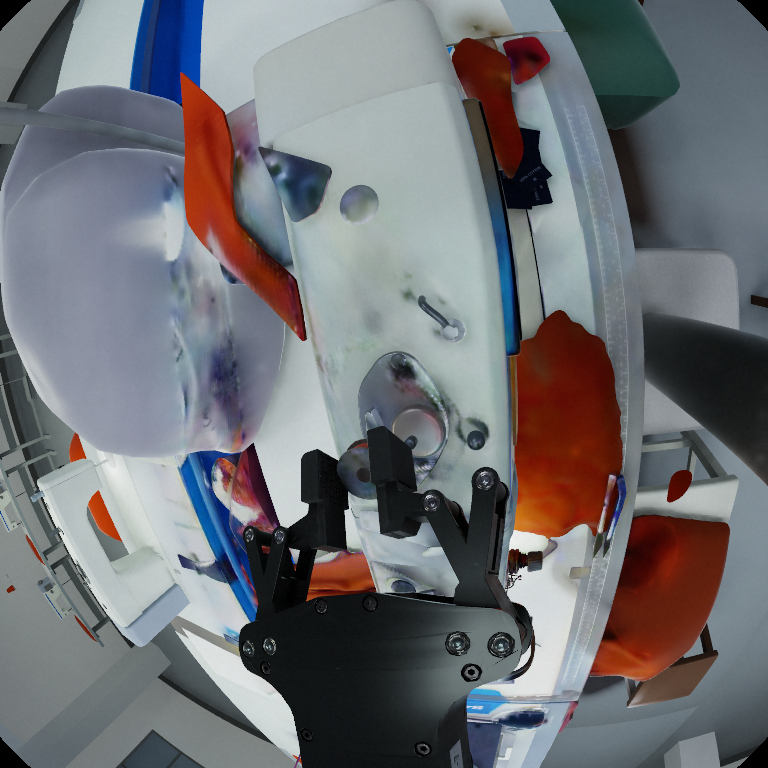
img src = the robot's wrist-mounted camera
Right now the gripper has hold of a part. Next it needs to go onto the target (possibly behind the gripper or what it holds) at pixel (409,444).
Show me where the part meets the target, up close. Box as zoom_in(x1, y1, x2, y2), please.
zoom_in(300, 380, 440, 520)
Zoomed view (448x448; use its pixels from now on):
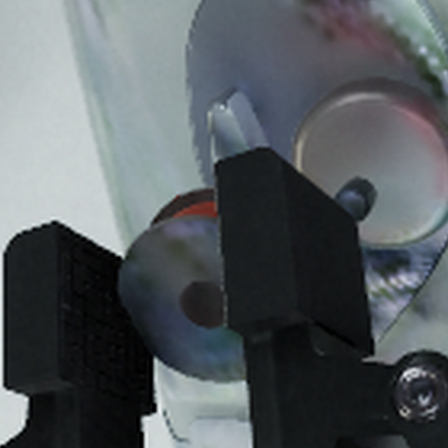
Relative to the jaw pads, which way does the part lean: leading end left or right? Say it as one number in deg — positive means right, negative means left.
+0.8
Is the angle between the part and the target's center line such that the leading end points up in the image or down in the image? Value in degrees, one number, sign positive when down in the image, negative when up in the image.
-1.2
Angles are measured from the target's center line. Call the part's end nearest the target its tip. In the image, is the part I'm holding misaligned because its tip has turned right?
No
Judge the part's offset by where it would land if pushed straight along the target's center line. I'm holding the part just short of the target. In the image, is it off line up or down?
up
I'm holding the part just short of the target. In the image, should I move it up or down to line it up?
down
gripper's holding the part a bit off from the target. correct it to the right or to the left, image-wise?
to the right
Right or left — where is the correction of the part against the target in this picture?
Right
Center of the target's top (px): (350, 207)
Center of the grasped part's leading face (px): (230, 267)
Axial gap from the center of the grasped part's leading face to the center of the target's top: 35 mm
